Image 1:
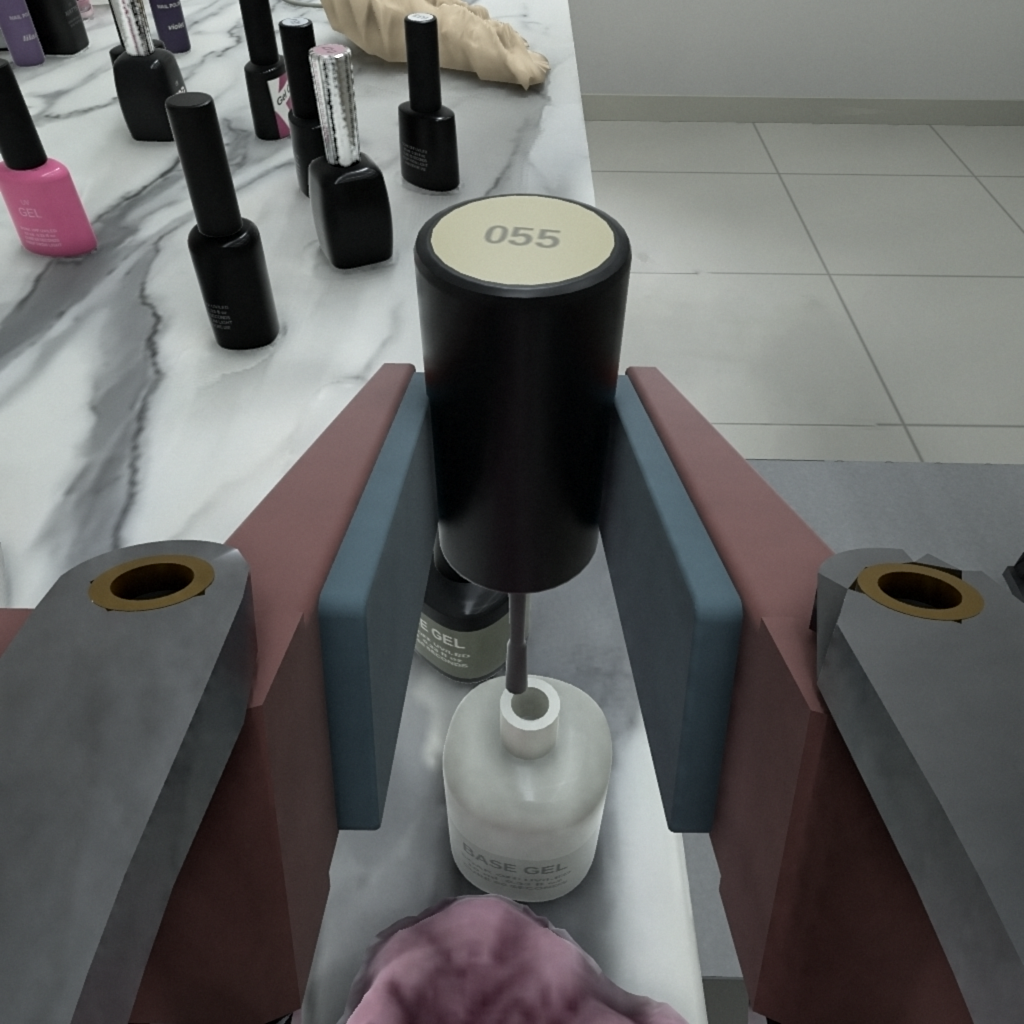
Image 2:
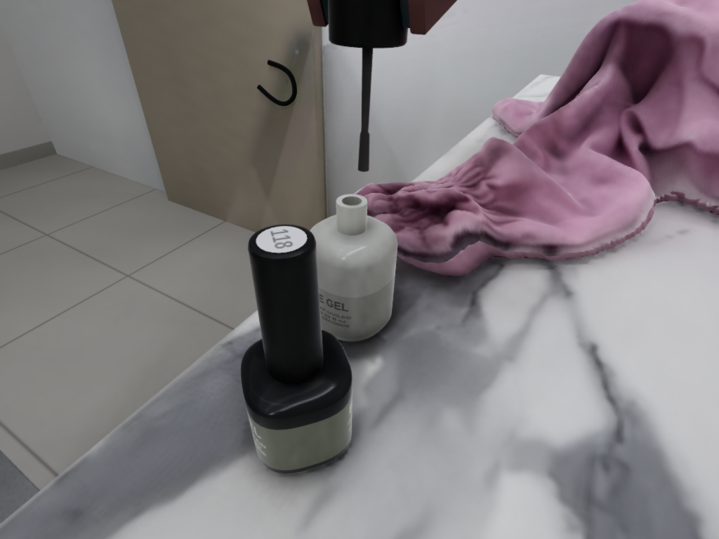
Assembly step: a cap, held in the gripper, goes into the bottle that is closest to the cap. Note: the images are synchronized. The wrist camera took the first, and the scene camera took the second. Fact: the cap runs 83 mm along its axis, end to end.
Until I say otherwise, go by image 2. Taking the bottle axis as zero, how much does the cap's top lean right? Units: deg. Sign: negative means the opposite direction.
0
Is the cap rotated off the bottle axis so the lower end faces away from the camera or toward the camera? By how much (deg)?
0°
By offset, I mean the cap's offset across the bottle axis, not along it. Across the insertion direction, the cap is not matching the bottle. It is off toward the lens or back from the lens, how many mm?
Back from the lens, 1 mm.
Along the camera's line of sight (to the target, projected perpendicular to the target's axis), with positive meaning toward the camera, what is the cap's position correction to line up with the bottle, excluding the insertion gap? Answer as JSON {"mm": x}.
{"mm": 1}
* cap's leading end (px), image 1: [516, 684]
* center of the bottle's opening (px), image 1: [530, 703]
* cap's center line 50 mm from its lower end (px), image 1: [519, 472]
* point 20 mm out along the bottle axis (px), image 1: [533, 639]
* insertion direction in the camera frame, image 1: [-0.01, 0.70, 0.71]
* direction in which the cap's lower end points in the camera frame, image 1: [0.00, 0.70, 0.71]
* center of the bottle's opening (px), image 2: [351, 200]
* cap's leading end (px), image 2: [363, 169]
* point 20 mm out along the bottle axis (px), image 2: [352, 145]
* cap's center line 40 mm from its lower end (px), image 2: [368, 35]
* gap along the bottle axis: 11 mm
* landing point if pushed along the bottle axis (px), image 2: [362, 199]
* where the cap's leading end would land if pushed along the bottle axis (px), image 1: [515, 718]
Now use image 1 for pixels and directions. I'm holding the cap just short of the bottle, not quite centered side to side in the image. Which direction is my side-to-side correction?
Rightward.
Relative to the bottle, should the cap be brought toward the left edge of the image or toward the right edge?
It should be brought toward the right edge.
